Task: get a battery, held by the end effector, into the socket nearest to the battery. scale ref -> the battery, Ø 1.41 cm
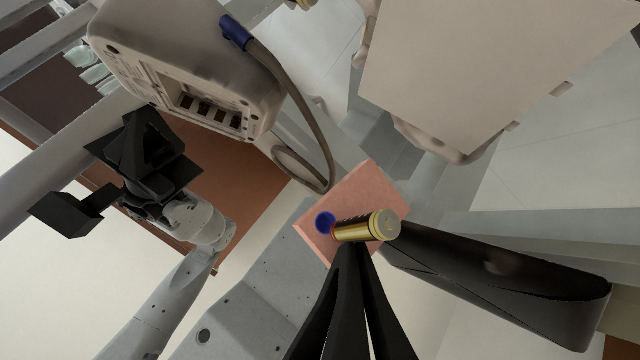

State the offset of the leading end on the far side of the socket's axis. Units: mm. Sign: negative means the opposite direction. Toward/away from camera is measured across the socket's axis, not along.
1.1

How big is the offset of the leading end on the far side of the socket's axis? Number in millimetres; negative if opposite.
1.1

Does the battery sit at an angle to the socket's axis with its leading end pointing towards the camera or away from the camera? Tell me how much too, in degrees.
towards, 3 degrees

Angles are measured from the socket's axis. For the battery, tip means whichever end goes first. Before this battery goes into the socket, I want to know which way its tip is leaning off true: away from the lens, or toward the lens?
Toward the lens
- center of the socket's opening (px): (325, 222)
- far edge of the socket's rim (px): (335, 223)
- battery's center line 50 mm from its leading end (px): (391, 223)
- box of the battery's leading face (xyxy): [329, 220, 348, 243]
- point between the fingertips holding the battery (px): (351, 243)
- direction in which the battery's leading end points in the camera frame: [-0.39, 0.28, 0.88]
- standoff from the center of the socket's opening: 22.0 mm
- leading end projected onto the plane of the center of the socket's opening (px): (326, 230)
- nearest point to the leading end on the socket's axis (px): (338, 222)
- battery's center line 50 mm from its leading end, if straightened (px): (387, 236)
